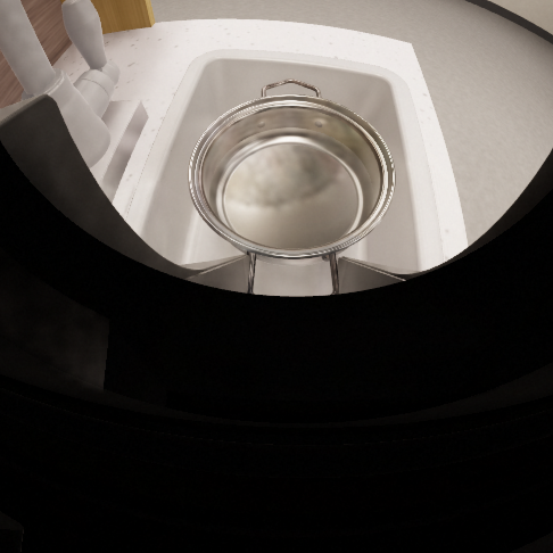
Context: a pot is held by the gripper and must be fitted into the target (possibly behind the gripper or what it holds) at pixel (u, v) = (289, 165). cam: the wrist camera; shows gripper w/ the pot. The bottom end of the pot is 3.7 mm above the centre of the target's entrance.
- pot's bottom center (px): (291, 194)
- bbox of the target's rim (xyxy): [112, 56, 425, 380]
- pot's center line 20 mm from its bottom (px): (291, 172)
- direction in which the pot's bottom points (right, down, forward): [0.02, 0.36, 0.93]
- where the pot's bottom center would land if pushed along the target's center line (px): (290, 198)
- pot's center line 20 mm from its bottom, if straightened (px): (294, 172)
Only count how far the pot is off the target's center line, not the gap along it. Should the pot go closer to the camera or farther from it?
Farther
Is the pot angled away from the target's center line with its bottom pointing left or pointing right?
right
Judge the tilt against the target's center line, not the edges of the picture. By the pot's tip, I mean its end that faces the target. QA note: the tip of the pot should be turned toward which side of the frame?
Left
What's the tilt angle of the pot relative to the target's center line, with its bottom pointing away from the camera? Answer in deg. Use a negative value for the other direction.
0
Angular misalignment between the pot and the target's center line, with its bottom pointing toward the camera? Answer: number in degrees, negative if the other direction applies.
0
